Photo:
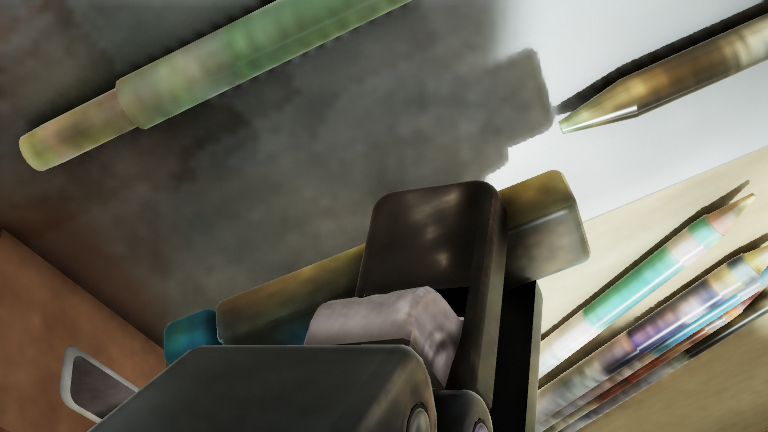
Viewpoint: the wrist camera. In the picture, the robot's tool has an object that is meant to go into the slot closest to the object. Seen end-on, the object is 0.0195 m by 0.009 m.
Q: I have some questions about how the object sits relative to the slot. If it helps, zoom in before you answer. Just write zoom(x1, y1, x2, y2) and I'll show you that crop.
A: zoom(0, 52, 380, 432)
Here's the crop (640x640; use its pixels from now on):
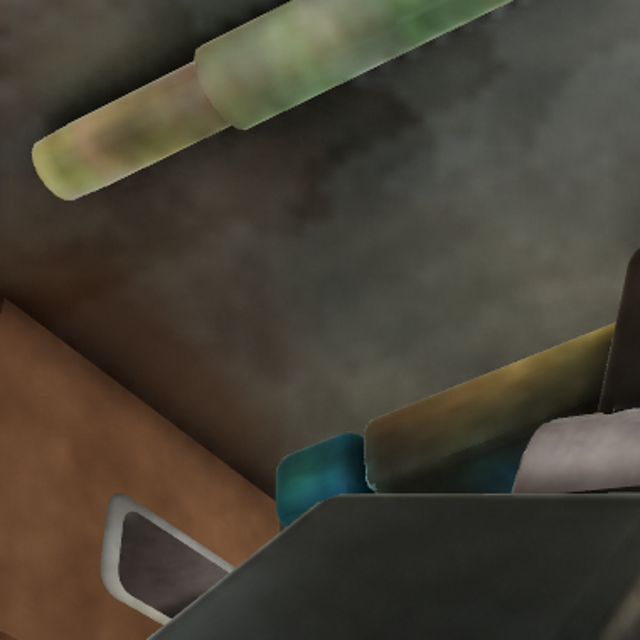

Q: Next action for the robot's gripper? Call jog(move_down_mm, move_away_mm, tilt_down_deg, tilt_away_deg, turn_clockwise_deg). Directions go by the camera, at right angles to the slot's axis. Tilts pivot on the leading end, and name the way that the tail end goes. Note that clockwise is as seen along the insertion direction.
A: jog(0.2, 0.2, -2, 1, 4)

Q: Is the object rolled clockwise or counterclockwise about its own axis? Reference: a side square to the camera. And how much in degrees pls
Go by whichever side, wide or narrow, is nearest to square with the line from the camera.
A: Clockwise, 33 degrees

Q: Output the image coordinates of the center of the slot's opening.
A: (184, 583)

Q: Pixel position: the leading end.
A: (318, 524)

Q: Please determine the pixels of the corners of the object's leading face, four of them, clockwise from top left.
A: (266, 455), (362, 522), (366, 588), (266, 526)

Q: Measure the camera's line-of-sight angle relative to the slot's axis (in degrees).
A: 57 degrees

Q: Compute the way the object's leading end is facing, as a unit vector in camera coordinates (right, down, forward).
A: [-0.91, 0.37, 0.17]

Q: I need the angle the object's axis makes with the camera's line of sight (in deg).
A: 62 degrees

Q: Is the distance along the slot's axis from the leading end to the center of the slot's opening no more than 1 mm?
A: No

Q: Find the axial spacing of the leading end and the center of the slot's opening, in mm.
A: 17.8 mm

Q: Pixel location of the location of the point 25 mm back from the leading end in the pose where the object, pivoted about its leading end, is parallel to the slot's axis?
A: (518, 439)

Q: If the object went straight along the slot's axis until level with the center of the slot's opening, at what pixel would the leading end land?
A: (182, 582)
